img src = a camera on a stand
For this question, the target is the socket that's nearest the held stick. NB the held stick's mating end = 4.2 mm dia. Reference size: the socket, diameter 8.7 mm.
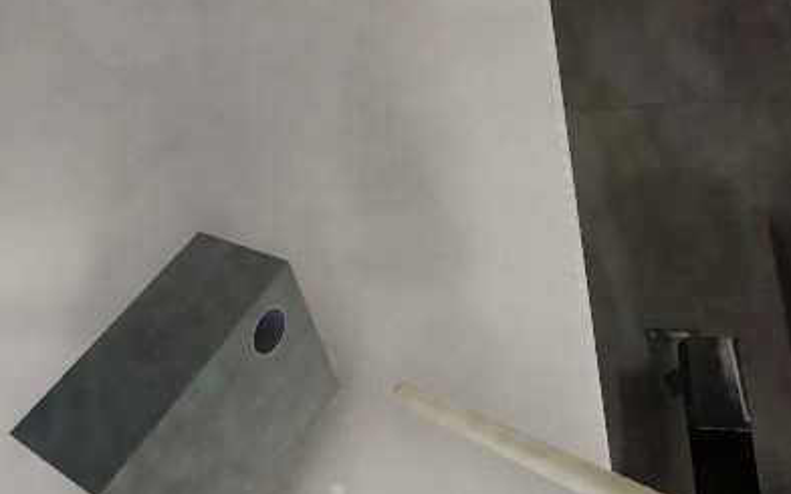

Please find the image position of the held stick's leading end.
(398, 389)
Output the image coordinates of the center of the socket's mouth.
(269, 331)
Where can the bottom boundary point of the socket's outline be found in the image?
(260, 354)
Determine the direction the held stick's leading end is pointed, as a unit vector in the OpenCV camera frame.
[-0.73, -0.30, 0.61]
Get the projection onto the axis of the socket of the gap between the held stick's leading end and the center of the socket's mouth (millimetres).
23.6 mm
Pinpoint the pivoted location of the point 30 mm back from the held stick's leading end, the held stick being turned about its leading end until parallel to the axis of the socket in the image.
(581, 466)
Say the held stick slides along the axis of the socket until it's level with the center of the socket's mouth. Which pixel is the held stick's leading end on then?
(288, 344)
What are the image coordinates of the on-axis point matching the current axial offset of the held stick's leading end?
(384, 378)
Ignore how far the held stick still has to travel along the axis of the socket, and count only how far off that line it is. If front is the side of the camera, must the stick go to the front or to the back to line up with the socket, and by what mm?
To the front, 7.5 mm.
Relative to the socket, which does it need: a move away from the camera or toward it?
toward
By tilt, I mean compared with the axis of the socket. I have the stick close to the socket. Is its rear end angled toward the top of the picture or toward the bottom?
Bottom
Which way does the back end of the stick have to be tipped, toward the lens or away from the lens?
Away from the lens
